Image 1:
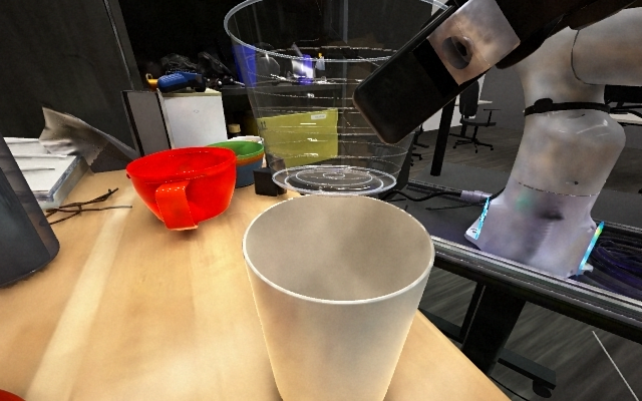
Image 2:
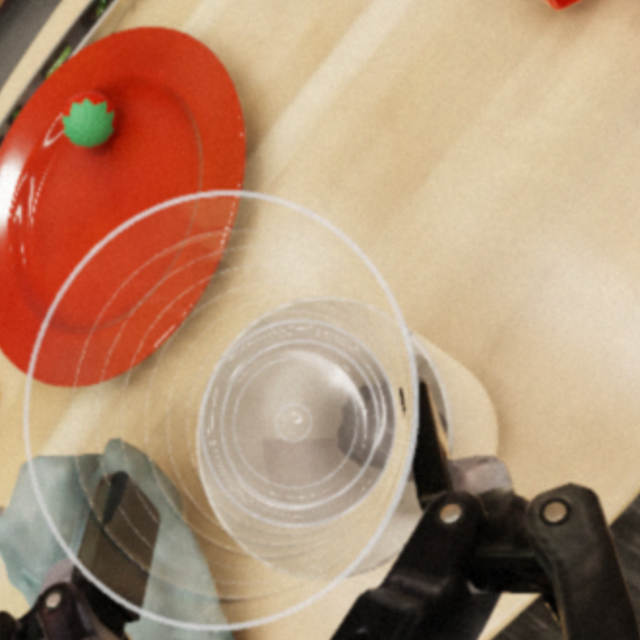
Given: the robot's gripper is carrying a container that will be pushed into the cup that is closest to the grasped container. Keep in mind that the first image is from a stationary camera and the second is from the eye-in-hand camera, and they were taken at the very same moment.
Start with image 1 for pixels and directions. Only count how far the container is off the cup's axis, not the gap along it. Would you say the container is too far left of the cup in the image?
Yes
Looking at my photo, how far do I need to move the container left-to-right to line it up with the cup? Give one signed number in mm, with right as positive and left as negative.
+2.0 mm
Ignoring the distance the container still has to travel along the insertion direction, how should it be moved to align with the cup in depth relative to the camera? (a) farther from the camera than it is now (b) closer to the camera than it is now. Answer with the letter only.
b
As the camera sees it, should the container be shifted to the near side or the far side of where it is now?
the near side
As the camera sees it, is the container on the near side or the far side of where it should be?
the far side
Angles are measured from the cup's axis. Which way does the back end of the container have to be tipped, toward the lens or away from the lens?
Toward the lens
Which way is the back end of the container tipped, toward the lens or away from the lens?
Away from the lens
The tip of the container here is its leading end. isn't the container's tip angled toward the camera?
yes
